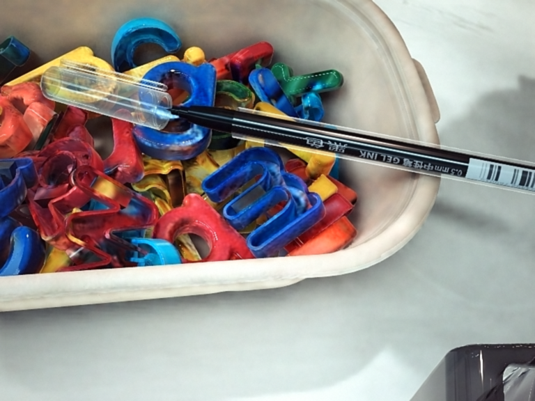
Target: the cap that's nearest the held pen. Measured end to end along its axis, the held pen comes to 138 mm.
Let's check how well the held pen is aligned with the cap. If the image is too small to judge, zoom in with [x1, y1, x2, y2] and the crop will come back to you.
[110, 20, 250, 160]
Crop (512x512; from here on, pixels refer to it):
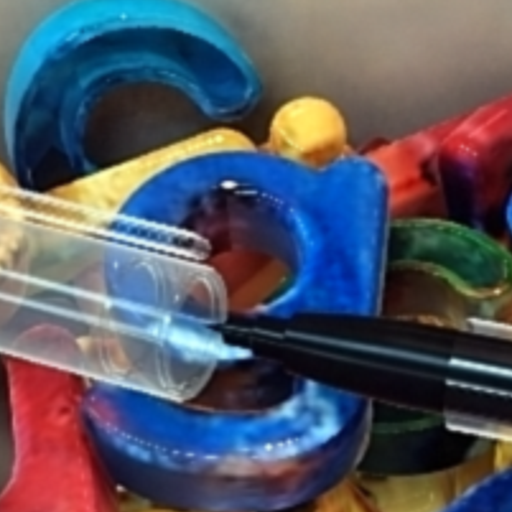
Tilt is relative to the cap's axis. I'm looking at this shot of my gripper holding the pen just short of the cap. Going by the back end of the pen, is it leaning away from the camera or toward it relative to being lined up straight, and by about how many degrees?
Away from the camera, 6.0°
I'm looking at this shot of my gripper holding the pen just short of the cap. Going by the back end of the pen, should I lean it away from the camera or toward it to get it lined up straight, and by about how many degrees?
Toward the camera, 6.0°
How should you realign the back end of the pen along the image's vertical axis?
Tilt it down
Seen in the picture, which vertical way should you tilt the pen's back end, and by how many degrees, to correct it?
Down, 3.7°
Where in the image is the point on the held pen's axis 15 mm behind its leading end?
(397, 361)
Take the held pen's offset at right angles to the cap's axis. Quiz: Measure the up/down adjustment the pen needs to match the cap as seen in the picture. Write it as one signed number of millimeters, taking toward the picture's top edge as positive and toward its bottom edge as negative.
-0.8 mm
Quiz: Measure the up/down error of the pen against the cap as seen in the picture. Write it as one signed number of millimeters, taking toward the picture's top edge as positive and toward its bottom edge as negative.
+0.8 mm
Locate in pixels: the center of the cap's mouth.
(196, 334)
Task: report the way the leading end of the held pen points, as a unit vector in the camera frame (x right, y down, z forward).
[-0.97, -0.20, 0.13]
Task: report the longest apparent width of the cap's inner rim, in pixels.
110
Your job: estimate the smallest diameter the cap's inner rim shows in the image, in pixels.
47
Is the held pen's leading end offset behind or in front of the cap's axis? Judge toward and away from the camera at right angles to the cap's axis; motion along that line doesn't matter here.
in front
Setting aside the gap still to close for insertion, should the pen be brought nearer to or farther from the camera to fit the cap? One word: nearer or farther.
farther
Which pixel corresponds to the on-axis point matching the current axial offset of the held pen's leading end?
(212, 339)
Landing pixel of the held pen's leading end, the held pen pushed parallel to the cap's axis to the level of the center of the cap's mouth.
(185, 320)
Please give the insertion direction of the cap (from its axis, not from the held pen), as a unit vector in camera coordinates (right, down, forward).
[-0.94, -0.27, 0.23]
